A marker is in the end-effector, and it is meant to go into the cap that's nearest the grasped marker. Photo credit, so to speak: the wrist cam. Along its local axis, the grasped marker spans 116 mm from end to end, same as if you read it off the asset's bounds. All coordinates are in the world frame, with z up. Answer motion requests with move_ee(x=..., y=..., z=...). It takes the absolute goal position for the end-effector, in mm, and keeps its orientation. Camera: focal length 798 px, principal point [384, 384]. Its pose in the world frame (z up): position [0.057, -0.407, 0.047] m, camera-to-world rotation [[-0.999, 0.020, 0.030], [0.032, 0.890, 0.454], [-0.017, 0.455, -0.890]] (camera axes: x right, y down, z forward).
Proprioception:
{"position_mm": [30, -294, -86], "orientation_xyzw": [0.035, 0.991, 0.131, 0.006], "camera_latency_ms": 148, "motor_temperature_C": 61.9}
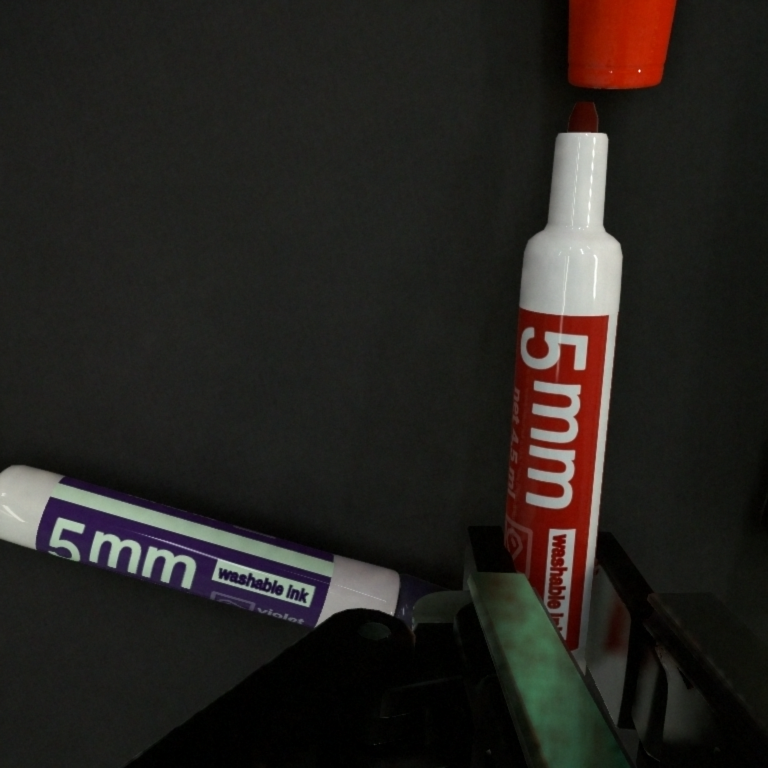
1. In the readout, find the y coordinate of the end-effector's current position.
-294 mm
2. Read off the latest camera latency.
148 ms
